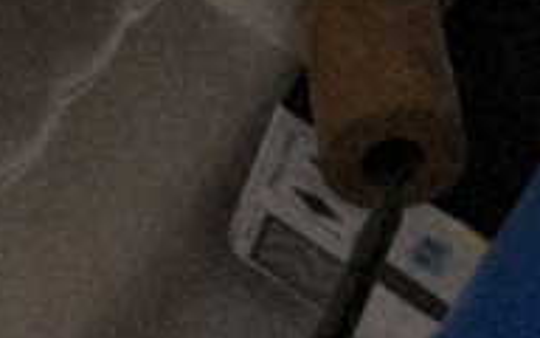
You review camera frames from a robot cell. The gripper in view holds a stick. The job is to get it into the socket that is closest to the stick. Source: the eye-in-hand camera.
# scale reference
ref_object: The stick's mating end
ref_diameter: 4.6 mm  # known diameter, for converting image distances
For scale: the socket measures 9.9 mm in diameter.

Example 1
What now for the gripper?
Tilt the stick's tail end 15° right and 24° farther from the camera, pivoting on its leading end. Shift the stick 5.5 mm farther from the camera. Then slide it straight in.
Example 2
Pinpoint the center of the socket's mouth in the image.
(393, 161)
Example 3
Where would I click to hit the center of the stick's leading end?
(406, 169)
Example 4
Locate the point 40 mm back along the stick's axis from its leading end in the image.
(345, 307)
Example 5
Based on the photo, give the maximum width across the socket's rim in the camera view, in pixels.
68 px
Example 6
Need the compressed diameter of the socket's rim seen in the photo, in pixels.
46 px
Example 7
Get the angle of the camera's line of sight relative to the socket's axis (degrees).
46°
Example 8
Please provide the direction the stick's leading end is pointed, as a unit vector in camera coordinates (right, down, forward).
[0.32, -0.45, 0.84]
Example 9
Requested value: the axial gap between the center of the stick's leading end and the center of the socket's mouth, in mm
7.3 mm
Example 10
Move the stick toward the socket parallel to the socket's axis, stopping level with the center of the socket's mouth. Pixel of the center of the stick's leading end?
(400, 133)
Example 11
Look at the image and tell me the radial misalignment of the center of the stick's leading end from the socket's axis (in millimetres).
5.8 mm
